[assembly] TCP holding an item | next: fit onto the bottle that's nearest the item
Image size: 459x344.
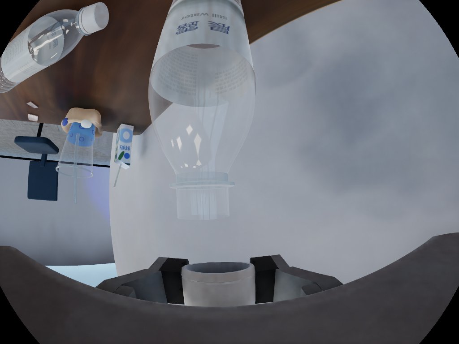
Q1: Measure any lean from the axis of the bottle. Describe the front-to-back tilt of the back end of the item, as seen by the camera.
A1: Leaning toward the camera
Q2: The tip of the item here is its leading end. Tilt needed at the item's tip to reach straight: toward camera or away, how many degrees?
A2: Toward, 12°
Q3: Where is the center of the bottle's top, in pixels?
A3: [202, 188]
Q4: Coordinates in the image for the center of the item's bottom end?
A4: [217, 266]
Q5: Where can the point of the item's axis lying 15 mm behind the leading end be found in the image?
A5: [219, 298]
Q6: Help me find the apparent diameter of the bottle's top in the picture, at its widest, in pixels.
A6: 65 px
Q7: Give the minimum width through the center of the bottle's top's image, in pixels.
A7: 4 px
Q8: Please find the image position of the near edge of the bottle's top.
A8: [201, 185]
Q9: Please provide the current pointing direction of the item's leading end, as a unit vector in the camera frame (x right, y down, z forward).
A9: [-0.05, -0.94, 0.35]
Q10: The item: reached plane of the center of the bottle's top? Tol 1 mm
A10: No
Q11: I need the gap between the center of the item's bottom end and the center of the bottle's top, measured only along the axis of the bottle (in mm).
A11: 35 mm
